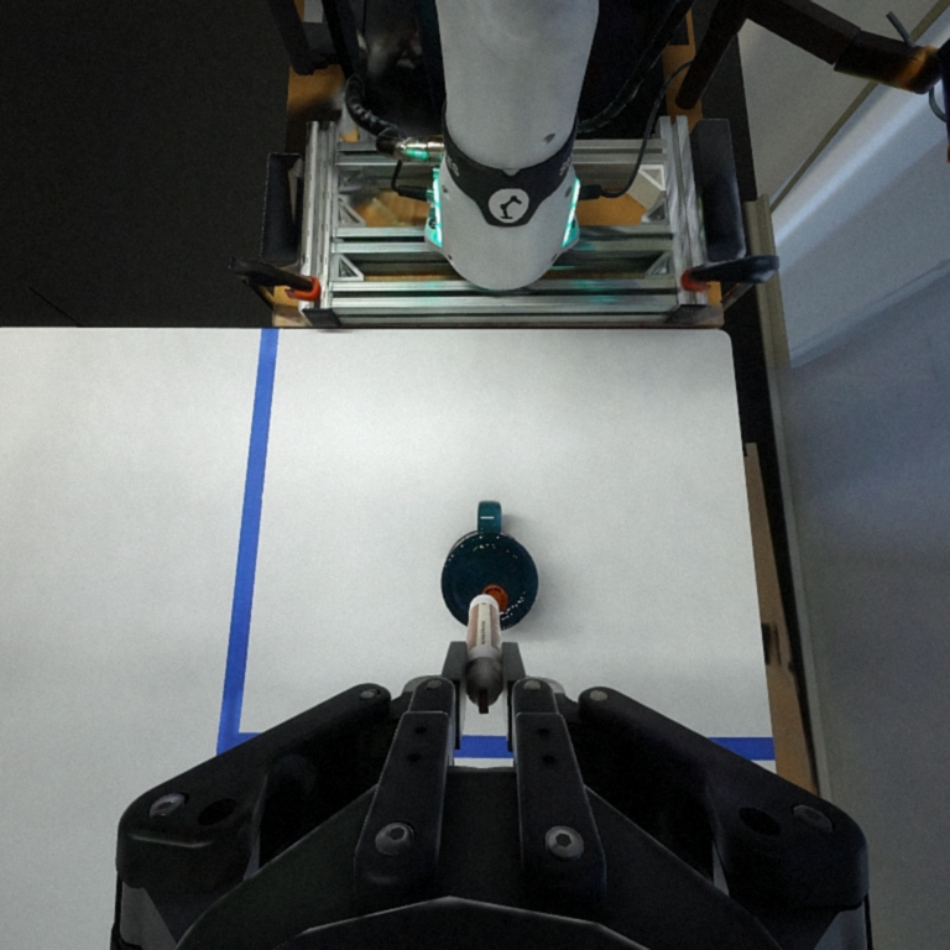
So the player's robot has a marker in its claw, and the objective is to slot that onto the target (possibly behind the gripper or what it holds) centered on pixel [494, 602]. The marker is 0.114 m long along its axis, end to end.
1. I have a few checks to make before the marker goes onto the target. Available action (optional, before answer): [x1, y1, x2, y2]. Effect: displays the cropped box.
[420, 550, 550, 680]
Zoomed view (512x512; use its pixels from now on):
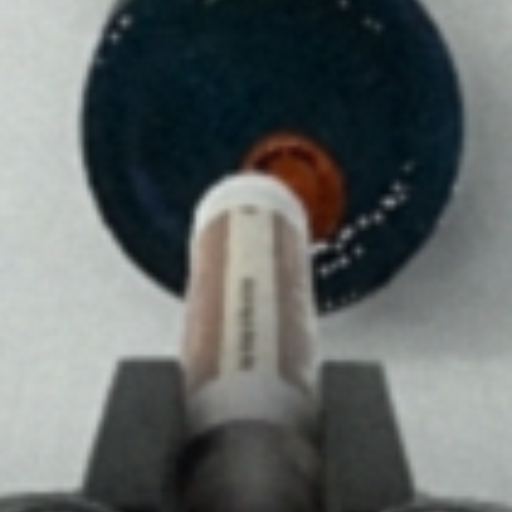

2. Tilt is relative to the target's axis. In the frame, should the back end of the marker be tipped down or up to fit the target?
up

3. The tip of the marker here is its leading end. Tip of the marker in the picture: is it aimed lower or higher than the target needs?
higher

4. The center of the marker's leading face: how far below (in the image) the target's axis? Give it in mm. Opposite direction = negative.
+2

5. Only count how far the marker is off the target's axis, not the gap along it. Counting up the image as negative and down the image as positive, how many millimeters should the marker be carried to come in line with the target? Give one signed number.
-2 mm

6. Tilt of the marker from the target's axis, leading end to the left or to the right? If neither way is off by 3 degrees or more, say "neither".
neither

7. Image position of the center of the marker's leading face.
(250, 230)

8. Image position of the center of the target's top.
(292, 203)

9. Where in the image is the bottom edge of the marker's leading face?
(251, 288)

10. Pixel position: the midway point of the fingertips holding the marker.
(249, 458)

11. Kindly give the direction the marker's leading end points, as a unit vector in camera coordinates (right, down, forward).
[0.03, 0.07, 1.00]

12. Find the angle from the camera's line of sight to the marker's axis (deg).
16

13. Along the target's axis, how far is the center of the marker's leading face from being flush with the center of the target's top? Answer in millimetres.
Unclear from nearly end-on: probably 5 to 32 mm. A side view would settle it.

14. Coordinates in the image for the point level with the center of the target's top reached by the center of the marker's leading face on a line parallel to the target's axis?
(249, 218)

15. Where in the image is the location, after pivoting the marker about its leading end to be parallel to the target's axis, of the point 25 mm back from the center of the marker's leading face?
(254, 267)
